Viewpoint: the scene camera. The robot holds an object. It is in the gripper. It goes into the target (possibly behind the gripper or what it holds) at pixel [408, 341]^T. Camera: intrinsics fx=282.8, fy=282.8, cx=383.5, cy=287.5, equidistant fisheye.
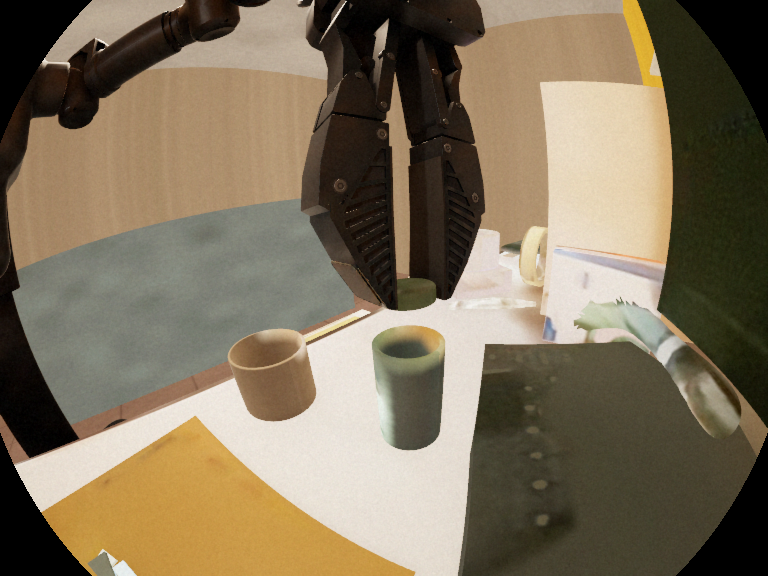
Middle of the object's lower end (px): x=407, y=300
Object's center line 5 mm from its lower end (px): x=407, y=289
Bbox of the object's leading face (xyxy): [379, 291, 436, 311]
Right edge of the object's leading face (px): x=436, y=298
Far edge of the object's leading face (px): x=407, y=291
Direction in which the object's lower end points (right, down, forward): [0.10, 0.95, 0.29]
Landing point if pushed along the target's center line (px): x=409, y=349
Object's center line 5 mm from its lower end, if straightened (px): x=407, y=289
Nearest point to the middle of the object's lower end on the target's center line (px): x=406, y=294

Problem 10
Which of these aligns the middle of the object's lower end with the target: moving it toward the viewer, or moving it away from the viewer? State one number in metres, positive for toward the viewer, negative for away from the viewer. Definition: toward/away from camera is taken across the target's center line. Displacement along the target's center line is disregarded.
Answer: -0.0080

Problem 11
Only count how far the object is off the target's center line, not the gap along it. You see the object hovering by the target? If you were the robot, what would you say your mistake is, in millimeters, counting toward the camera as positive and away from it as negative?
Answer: +8.0 mm

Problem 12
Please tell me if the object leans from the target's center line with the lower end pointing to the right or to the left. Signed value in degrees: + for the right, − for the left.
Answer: 2

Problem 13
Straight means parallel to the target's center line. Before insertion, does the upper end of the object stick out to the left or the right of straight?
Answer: left
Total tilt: 2 degrees
